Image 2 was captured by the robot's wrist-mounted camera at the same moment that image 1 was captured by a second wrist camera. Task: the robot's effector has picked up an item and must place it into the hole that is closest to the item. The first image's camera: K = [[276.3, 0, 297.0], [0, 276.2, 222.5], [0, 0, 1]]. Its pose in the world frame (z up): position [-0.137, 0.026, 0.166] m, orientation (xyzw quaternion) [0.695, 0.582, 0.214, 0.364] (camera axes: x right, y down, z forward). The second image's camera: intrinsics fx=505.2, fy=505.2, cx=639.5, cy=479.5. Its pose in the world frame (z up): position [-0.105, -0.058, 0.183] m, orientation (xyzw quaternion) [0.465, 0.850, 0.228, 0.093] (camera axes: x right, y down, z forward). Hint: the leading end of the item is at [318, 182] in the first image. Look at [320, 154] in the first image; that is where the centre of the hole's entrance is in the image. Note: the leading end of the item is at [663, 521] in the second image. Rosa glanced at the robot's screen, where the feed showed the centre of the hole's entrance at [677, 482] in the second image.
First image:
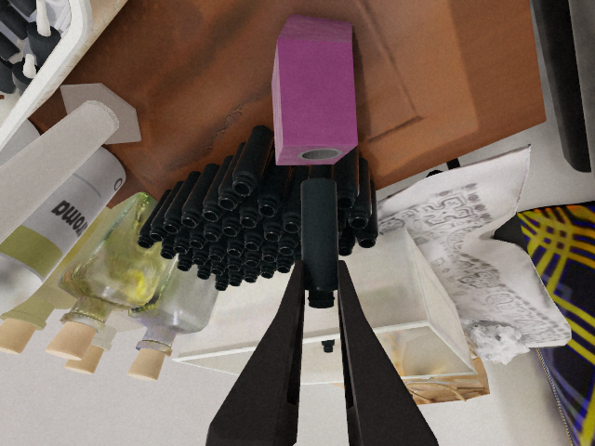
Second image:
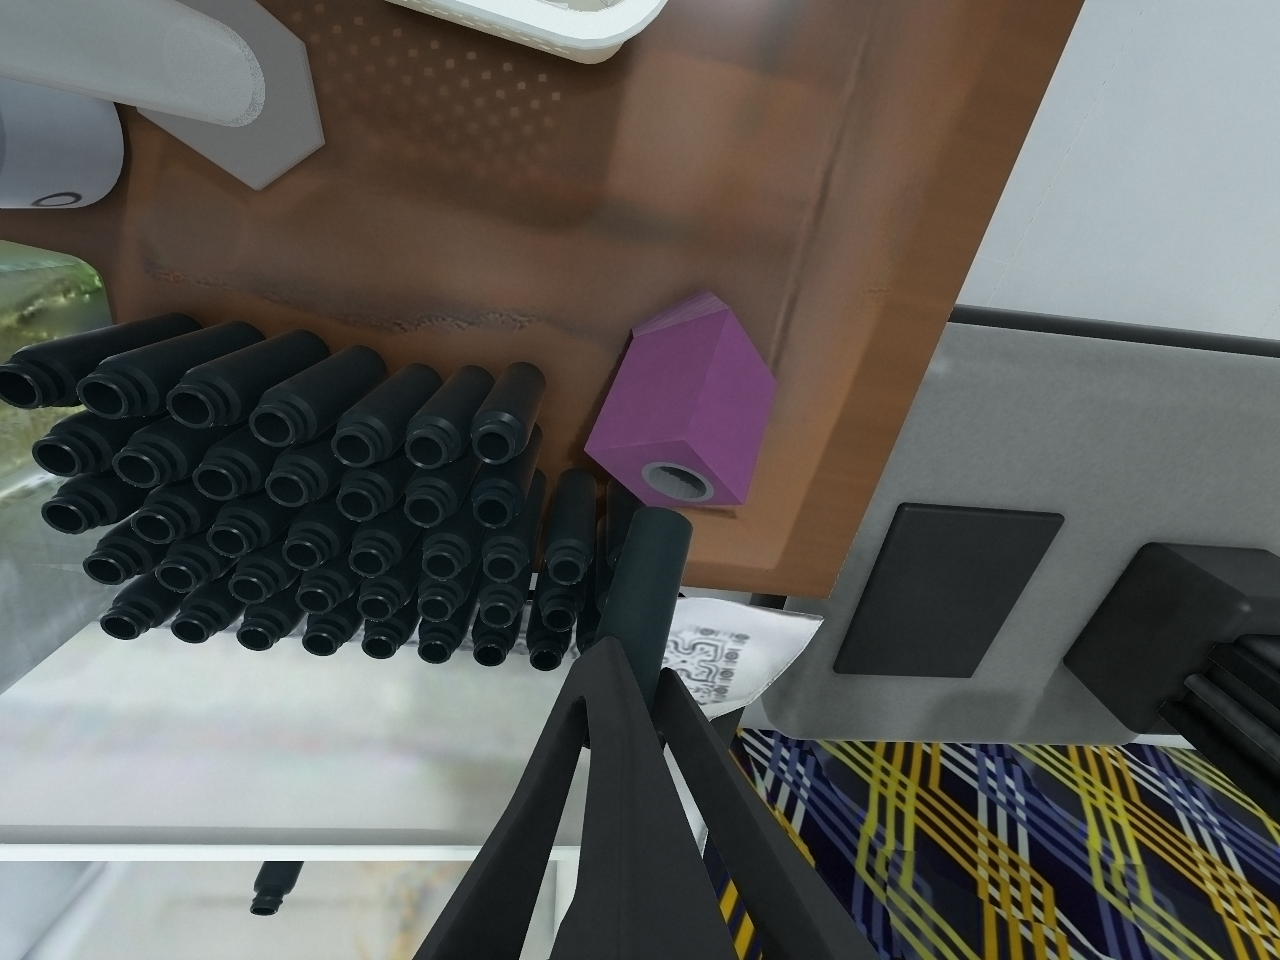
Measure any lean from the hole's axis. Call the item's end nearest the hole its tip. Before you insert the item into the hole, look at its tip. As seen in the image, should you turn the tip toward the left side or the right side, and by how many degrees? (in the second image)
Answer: The right side, 3 degrees

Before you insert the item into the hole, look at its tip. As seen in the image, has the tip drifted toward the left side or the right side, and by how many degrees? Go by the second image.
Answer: The left side, 3 degrees
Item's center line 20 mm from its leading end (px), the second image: [647, 581]
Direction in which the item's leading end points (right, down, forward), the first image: [-0.01, -0.99, 0.15]

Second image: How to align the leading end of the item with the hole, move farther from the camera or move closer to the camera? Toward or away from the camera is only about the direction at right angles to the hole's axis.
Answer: Farther

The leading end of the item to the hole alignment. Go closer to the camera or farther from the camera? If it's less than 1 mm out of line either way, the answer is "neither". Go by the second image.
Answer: Farther
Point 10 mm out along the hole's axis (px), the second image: [668, 510]
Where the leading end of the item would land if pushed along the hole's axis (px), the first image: [316, 154]
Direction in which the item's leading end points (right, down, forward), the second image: [0.26, -0.80, 0.54]

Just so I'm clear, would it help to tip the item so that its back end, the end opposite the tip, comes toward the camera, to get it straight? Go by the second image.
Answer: No
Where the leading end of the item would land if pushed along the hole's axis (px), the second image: [678, 479]
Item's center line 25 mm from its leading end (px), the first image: [319, 229]
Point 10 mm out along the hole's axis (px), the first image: [321, 173]
